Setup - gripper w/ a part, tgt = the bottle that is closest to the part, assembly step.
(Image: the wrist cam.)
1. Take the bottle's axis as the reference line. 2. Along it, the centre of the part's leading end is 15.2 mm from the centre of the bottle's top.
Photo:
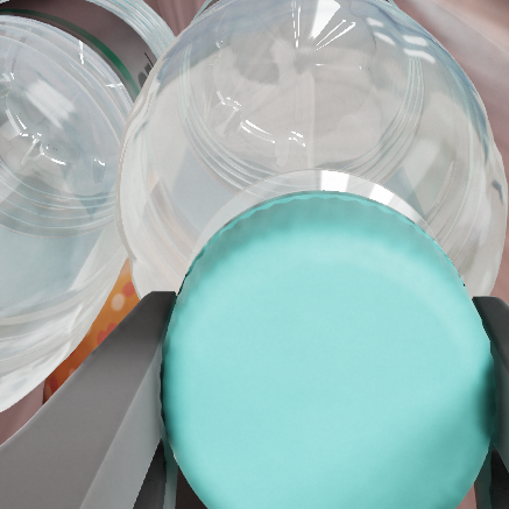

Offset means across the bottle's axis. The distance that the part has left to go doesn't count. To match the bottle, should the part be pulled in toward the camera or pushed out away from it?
Pushed out
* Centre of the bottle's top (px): [317, 304]
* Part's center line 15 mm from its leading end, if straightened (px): [328, 409]
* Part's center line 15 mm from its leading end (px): [326, 395]
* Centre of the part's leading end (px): [322, 340]
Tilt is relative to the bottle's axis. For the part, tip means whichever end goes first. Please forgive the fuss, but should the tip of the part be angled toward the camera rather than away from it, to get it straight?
Yes
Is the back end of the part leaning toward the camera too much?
Yes
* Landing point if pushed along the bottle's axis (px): [317, 287]
